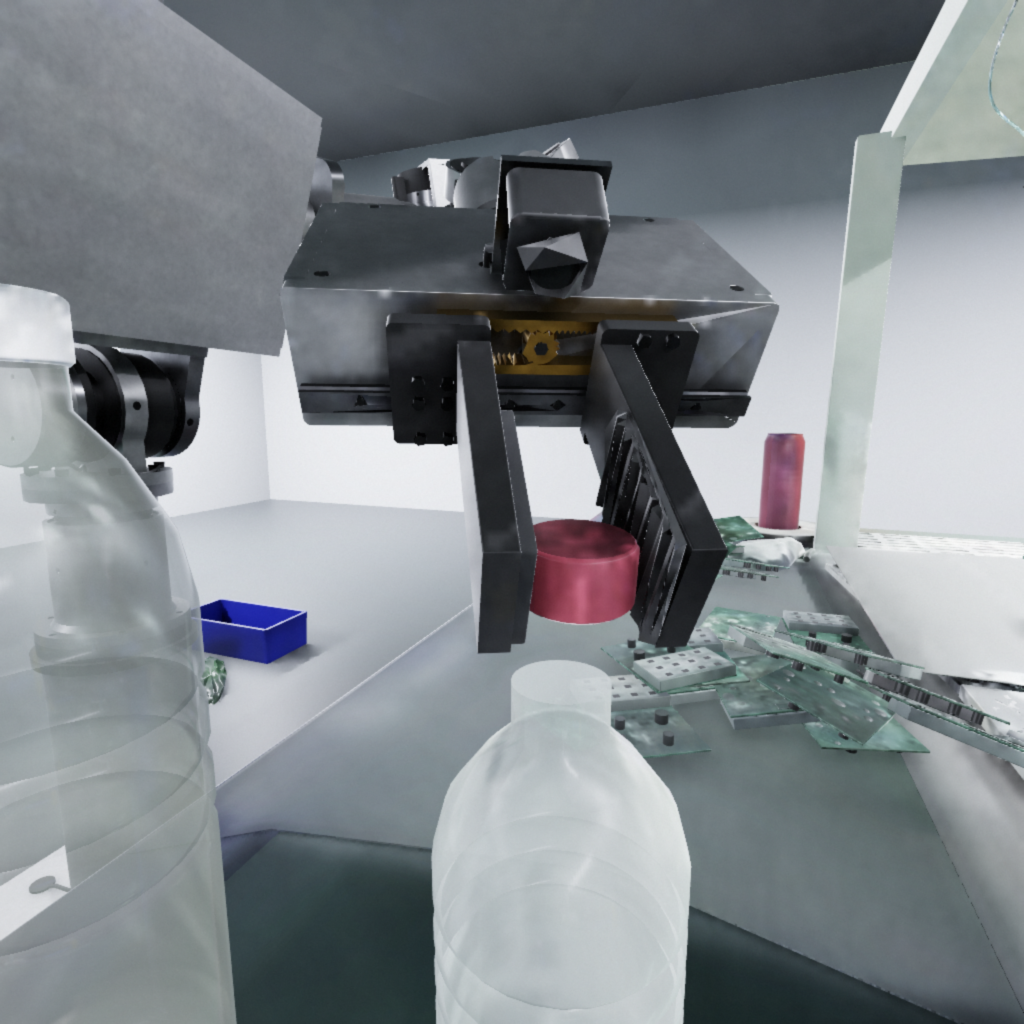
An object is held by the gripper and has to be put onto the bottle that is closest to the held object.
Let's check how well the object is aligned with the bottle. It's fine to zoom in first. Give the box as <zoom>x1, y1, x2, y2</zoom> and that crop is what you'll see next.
<zoom>460, 490, 740, 770</zoom>
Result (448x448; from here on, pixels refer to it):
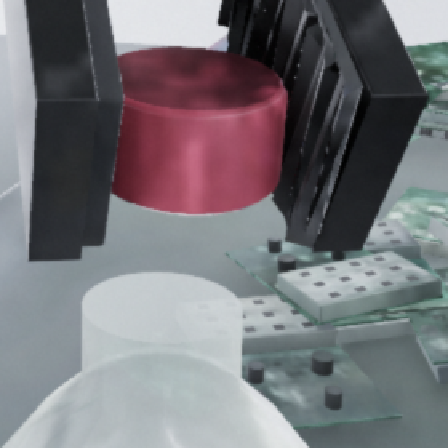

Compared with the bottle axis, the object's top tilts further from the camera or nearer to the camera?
Nearer

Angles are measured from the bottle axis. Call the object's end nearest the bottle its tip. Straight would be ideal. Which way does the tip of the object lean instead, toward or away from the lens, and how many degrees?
Away from the lens, 9°

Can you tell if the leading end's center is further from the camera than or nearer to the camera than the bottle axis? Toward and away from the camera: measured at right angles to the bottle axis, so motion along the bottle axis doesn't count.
Further

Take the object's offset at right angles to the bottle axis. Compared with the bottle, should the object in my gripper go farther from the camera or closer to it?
It should go closer to the camera.

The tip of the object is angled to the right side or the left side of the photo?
It is angled to the left side.

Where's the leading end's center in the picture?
(183, 173)

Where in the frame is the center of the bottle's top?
(161, 304)

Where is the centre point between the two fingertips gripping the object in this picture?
(214, 178)

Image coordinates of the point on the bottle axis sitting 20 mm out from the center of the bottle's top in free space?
(163, 163)

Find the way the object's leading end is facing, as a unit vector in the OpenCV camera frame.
[-0.02, 0.95, 0.31]

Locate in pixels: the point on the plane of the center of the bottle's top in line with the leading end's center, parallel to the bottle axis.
(181, 302)
